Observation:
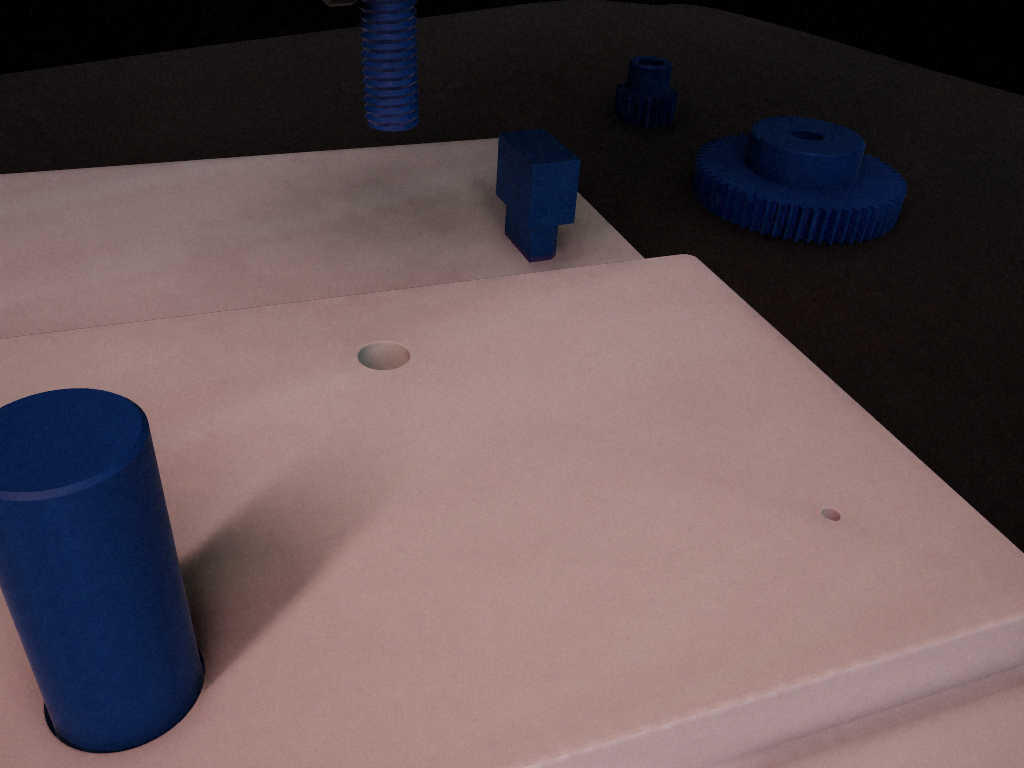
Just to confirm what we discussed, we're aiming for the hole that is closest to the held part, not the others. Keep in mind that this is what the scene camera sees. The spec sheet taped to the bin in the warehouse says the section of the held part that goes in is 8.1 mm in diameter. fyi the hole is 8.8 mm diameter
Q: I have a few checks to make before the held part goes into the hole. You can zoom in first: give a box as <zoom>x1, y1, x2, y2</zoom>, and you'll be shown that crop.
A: <zoom>160, 0, 710, 550</zoom>
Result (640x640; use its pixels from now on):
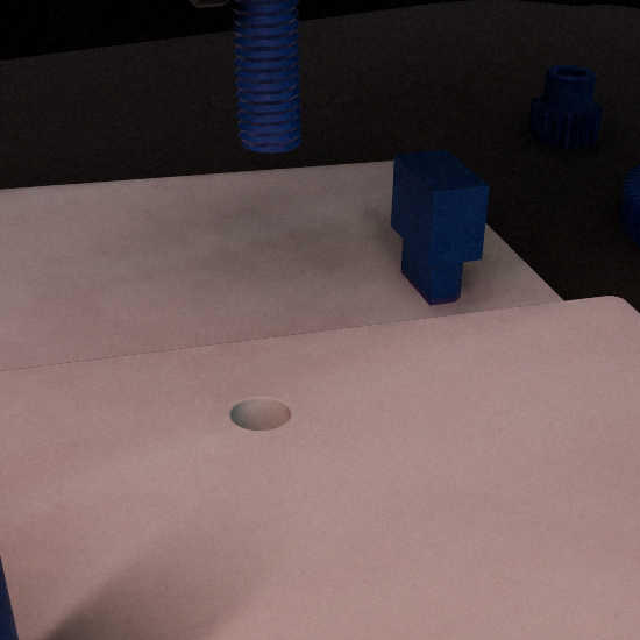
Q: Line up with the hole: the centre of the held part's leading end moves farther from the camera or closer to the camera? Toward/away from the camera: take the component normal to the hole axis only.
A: farther
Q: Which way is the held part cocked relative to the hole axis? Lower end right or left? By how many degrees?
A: 1° right
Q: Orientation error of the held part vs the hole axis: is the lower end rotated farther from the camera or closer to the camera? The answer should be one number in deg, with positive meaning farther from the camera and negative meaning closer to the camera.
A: 0
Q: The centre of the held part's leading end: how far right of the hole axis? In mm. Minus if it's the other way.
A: 2
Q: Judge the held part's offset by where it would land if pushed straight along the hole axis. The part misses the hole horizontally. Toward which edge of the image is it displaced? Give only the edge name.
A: right
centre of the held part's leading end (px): [270, 141]
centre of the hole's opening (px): [260, 413]
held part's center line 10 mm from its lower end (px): [267, 61]
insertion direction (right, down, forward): [-0.06, 0.82, 0.57]
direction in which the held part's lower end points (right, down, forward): [-0.04, 0.81, 0.58]
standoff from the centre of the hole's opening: 42 mm
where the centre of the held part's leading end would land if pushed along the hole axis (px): [275, 416]
